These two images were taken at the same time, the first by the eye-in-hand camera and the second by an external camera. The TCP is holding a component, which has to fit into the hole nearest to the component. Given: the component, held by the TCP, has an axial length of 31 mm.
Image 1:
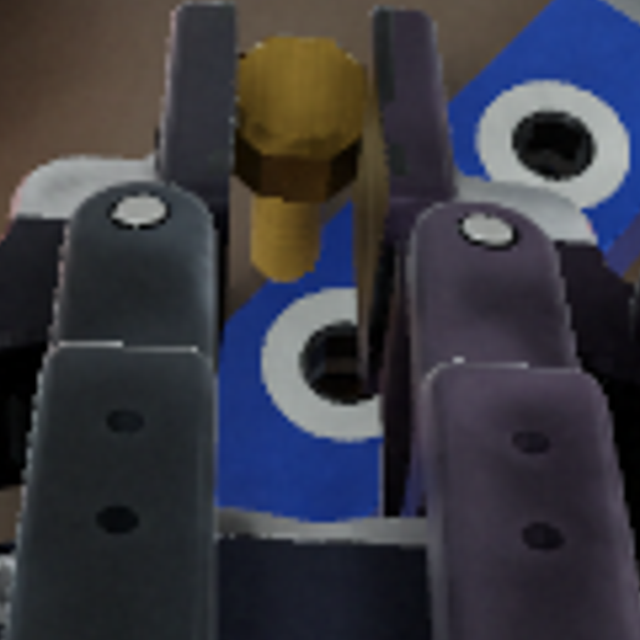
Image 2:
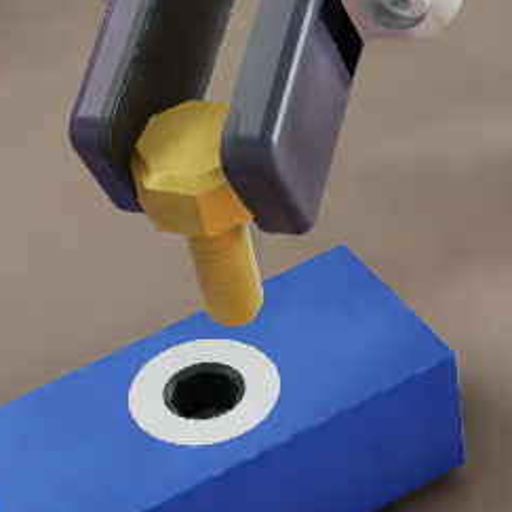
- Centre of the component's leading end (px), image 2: [235, 310]
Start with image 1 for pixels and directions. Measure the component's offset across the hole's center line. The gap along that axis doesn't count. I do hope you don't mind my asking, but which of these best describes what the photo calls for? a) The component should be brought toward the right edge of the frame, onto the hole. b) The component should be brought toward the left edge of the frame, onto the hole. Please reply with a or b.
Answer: a
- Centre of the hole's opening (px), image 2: [204, 391]
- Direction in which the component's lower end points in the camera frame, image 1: [-0.04, 0.61, 0.79]
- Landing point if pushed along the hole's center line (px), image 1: [278, 337]
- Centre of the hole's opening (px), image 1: [345, 362]
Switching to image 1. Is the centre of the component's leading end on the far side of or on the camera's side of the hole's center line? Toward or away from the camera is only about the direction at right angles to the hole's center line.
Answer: Far side
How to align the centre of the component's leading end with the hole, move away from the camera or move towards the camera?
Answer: Towards
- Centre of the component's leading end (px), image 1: [284, 260]
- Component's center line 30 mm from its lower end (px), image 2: [193, 142]
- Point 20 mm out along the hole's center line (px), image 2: [184, 282]
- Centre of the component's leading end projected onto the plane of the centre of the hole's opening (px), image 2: [253, 416]
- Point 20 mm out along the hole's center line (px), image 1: [357, 284]
